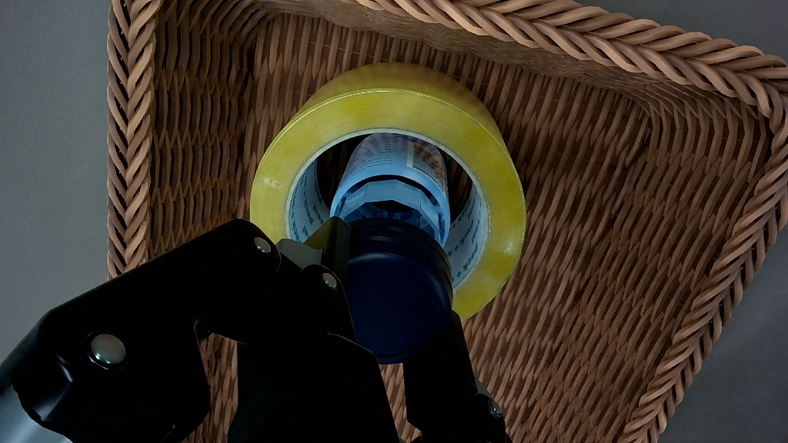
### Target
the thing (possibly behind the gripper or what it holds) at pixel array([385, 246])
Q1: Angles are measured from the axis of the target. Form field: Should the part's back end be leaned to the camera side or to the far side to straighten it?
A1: The back end should be leaned 8° to the camera side.
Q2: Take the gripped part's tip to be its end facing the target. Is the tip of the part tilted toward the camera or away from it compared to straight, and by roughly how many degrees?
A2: Toward the camera, 8°
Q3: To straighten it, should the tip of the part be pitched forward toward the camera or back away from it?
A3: The tip should be pitched back away from the camera.
